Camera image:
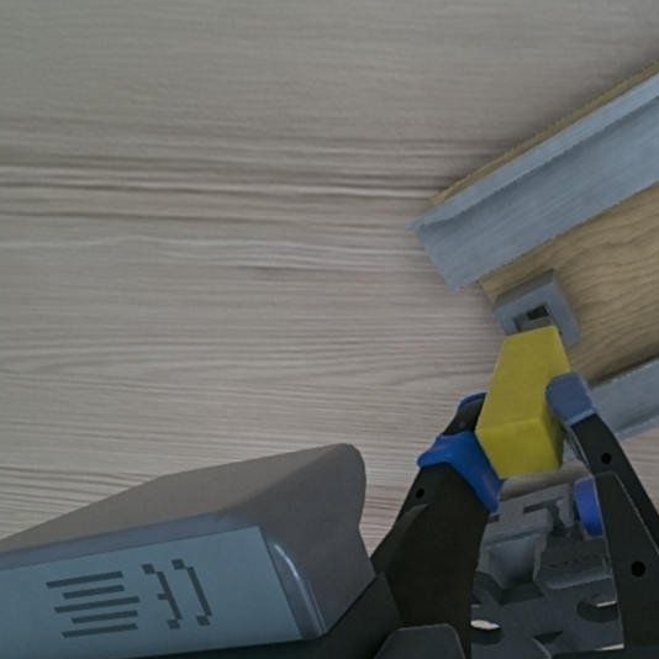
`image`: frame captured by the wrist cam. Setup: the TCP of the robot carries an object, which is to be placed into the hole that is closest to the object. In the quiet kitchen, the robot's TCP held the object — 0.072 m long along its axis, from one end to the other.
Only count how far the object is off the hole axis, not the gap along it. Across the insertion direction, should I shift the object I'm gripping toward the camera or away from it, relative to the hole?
I should shift it away from the camera.

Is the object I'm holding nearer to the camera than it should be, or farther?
It's nearer than it should be.

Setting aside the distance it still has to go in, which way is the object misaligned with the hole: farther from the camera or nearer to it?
Nearer

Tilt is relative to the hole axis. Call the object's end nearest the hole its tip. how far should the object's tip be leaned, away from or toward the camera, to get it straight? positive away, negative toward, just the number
+3°

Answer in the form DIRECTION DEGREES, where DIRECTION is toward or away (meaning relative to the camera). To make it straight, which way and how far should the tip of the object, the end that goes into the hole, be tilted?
away 3

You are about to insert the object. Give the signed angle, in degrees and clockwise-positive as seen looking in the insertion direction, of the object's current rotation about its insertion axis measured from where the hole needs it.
+10°

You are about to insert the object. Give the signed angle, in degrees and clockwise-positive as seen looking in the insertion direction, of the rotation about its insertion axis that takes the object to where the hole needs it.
-10°

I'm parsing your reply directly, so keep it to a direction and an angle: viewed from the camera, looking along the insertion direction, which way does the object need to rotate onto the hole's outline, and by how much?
counterclockwise 10°

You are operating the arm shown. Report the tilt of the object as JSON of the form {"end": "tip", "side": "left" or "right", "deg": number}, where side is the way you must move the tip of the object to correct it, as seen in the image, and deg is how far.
{"end": "tip", "side": "left", "deg": 2}

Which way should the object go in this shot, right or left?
It should go left.

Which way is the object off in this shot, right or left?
It's off to the right.
